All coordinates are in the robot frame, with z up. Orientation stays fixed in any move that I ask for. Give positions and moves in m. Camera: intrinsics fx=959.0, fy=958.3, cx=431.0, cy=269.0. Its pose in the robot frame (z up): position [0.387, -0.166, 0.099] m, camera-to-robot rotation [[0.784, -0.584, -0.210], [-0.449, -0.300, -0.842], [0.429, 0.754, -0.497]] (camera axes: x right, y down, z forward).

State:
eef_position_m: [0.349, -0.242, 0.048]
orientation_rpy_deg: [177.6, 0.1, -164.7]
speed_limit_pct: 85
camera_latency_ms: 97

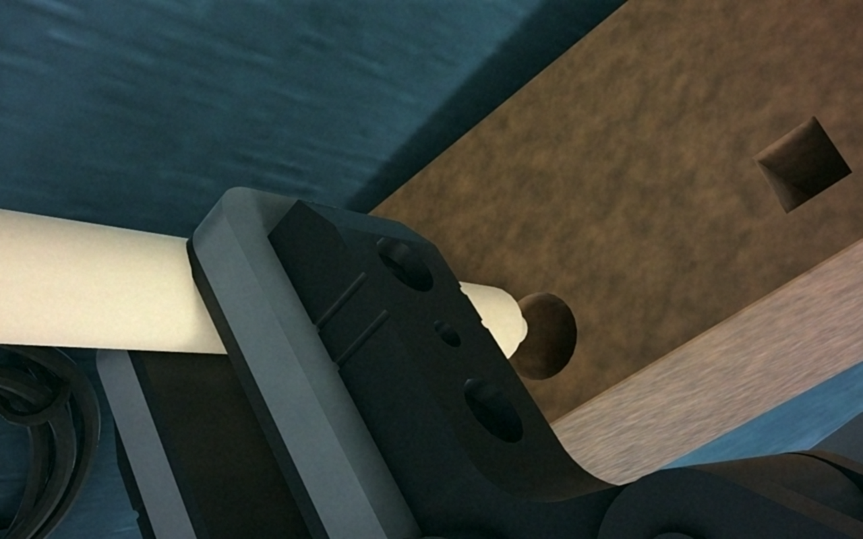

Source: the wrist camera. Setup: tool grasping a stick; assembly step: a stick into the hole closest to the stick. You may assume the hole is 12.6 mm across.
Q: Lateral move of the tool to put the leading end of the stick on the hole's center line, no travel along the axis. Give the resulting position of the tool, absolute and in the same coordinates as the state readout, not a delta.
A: [0.351, -0.242, 0.050]

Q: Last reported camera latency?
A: 97 ms

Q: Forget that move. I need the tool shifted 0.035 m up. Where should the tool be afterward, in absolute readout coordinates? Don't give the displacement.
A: [0.349, -0.242, 0.083]
